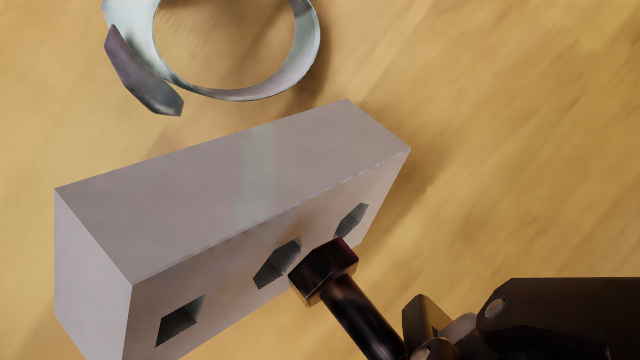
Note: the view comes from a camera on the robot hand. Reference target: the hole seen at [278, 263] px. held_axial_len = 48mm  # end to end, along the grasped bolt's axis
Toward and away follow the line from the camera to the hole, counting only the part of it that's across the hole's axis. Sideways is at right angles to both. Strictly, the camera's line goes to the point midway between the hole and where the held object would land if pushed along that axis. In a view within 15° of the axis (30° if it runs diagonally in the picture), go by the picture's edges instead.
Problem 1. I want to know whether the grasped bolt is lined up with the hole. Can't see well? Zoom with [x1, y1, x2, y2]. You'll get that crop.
[140, 30, 470, 360]
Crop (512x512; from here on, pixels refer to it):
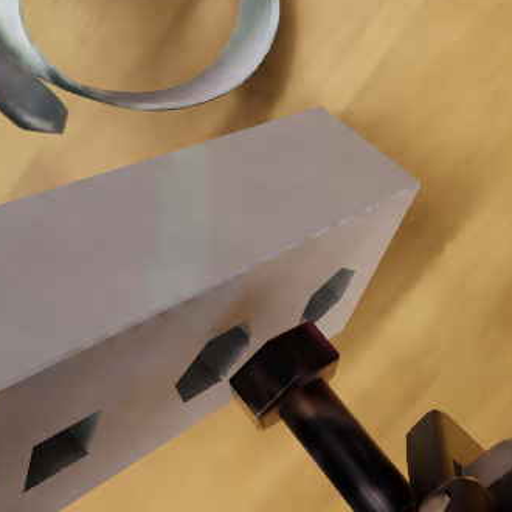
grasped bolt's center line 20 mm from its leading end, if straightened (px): (340, 426)
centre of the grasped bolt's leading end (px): (267, 354)
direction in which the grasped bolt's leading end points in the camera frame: [-0.62, -0.71, 0.35]
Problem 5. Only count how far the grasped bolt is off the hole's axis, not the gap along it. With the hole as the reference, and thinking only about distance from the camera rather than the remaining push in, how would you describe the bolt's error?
Closer to the camera than the target
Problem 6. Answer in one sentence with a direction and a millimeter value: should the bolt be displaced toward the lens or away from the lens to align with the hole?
It should be displaced 10.8 mm away from the lens.
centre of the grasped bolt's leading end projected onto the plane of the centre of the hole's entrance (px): (231, 319)
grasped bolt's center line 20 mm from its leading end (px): (332, 435)
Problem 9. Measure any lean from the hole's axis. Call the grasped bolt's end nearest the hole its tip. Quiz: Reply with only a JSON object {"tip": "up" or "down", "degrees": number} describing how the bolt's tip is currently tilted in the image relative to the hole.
{"tip": "up", "degrees": 7}
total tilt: 8°
